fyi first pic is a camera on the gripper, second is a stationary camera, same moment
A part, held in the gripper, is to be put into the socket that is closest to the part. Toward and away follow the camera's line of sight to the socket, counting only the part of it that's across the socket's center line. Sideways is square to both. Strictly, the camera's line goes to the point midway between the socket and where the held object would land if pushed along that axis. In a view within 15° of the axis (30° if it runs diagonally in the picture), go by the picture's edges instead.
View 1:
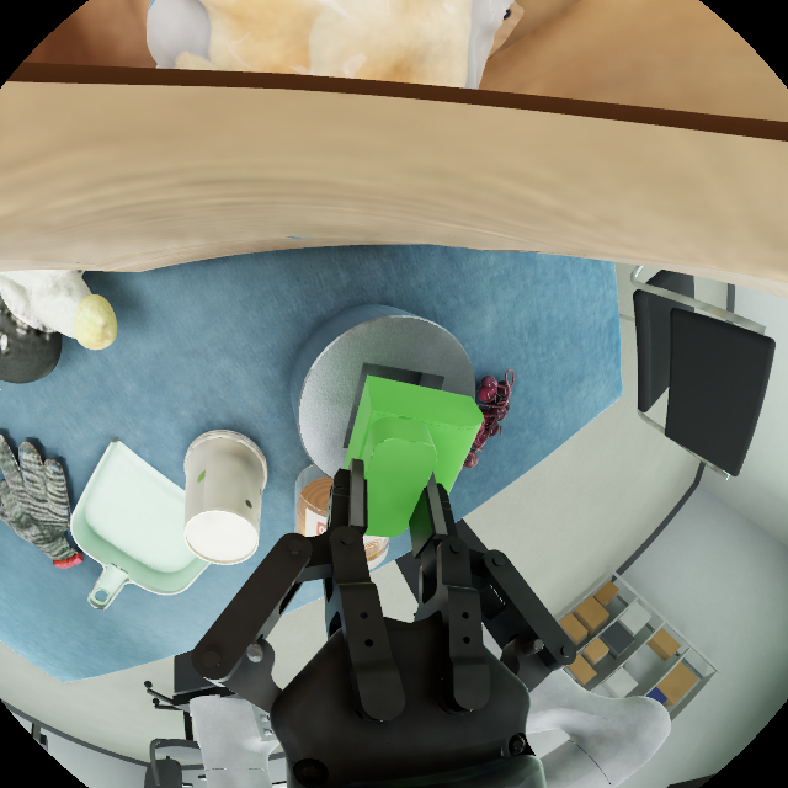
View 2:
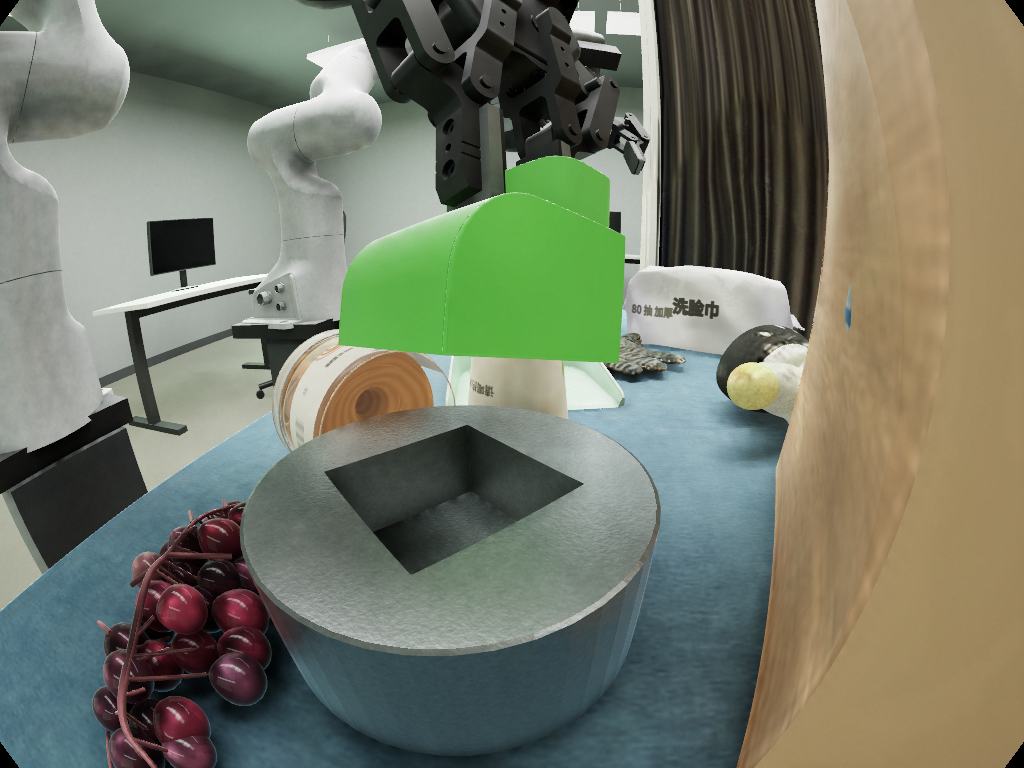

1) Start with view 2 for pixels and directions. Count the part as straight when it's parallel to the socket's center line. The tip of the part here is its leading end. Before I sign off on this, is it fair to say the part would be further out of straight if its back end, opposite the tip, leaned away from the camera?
Yes

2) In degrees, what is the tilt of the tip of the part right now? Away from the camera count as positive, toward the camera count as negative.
-13°

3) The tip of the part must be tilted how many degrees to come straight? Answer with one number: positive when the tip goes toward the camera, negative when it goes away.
-13°

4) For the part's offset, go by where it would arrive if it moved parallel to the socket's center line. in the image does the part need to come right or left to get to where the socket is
left

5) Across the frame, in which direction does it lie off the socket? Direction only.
right

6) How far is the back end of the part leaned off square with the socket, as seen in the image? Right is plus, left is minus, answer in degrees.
6°

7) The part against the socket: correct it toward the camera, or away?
toward the camera

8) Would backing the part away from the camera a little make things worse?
Yes
